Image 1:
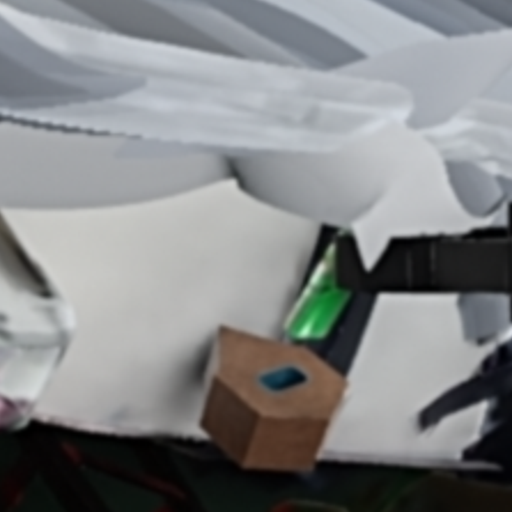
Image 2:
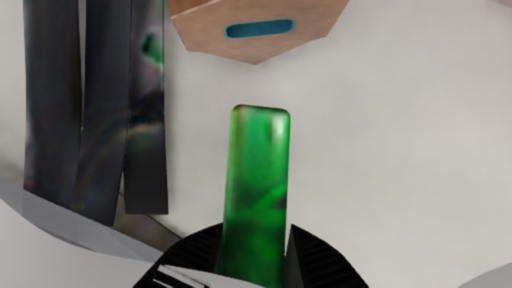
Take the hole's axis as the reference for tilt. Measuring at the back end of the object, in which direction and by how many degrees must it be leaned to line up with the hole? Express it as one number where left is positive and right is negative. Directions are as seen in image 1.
+11°
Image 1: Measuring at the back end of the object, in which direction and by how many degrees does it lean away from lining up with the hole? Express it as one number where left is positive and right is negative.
-11°
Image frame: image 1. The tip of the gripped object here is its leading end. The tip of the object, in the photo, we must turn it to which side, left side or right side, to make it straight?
right
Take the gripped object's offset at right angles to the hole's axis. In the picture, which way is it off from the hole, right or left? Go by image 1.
right
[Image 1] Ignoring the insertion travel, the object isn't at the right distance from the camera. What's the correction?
Bring it closer to the camera.
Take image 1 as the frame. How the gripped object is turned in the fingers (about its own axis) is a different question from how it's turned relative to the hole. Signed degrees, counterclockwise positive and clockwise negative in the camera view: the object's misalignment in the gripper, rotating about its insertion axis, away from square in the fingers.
-7°
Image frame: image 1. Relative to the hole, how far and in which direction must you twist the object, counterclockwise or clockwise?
Twist it 7° counterclockwise.
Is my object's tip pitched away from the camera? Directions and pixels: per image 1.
No.
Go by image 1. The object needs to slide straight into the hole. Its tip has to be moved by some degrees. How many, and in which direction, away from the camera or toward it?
6 degrees, away from the camera.
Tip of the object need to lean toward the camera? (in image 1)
No
